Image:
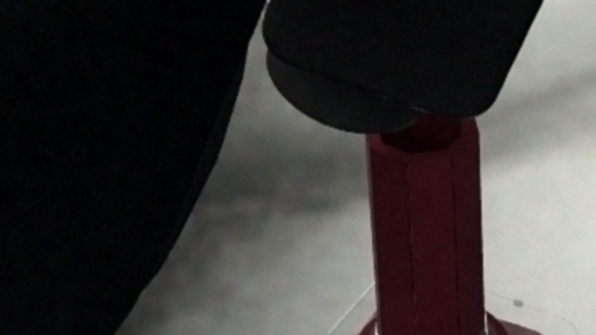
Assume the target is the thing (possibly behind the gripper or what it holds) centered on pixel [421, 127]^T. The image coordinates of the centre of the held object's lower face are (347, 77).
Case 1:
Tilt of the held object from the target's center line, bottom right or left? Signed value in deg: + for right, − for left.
-19

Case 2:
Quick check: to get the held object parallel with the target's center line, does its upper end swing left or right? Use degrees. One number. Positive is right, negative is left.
-19

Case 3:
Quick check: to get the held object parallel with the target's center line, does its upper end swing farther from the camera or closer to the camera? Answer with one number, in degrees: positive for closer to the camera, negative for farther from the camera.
-7

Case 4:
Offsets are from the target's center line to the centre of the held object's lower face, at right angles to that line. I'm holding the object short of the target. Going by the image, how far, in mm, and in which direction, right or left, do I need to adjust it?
7 mm, right

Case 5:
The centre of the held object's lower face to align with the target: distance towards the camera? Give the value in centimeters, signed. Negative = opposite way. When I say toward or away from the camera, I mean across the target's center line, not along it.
-1.1

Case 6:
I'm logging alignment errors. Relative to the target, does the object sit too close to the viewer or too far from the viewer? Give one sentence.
It sits too close to the viewer.

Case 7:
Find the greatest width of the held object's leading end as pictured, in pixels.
169

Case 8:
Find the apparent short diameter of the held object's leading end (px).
106

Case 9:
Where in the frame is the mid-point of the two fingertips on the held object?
(404, 8)

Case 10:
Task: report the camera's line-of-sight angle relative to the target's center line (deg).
54

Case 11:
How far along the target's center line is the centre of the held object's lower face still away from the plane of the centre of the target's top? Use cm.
1.4 cm

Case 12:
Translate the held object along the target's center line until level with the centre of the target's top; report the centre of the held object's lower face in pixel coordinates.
(356, 192)
